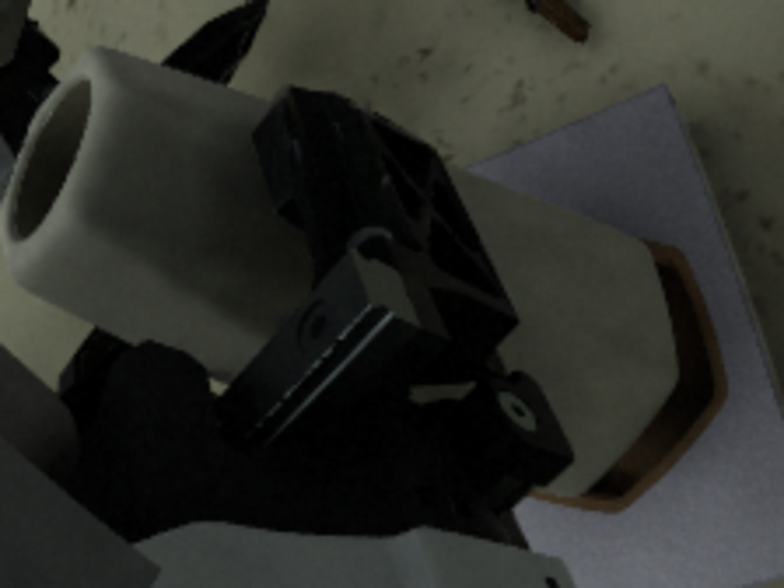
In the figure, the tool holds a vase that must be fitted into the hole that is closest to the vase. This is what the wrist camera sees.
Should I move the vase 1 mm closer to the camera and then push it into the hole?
Not yet. Swing the vase's back end 22° closer to the camera, pivoting on its leading end. Then make that move, and guide it straight in.
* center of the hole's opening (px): (578, 366)
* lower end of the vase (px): (561, 360)
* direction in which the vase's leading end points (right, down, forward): [0.74, 0.42, 0.52]
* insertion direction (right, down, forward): [0.48, 0.37, 0.80]
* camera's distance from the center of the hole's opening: 25.5 cm
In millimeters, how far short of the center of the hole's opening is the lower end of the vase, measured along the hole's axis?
Unclear from this far: about 0 to 24 mm. A closer look would help.
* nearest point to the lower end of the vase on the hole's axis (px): (563, 362)
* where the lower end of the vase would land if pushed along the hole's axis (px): (576, 365)
